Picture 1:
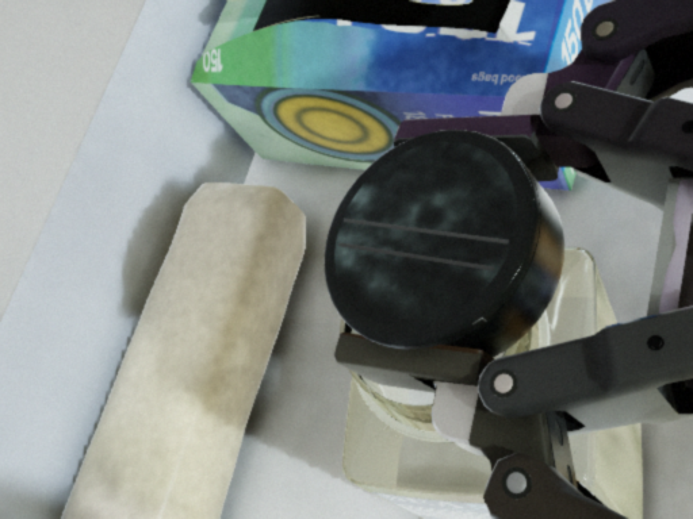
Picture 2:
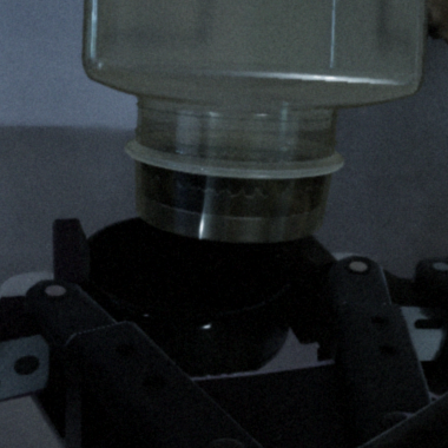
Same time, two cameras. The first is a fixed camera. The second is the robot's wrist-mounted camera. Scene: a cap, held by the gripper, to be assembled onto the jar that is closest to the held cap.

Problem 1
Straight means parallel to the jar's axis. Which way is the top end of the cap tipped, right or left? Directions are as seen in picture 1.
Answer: It's tipped left.
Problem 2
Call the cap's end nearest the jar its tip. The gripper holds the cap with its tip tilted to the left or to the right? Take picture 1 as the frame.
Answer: The tip is tilted to the right.
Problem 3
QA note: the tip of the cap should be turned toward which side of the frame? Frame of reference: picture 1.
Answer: Left
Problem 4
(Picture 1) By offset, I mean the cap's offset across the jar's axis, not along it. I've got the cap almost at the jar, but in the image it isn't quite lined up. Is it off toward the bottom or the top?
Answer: top
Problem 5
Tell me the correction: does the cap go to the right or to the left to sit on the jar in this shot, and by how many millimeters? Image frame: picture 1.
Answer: To the left, 11.4 millimeters
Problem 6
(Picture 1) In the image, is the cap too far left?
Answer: No
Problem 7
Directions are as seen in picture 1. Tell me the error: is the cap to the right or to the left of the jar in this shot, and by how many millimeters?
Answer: To the right, 11.4 millimeters
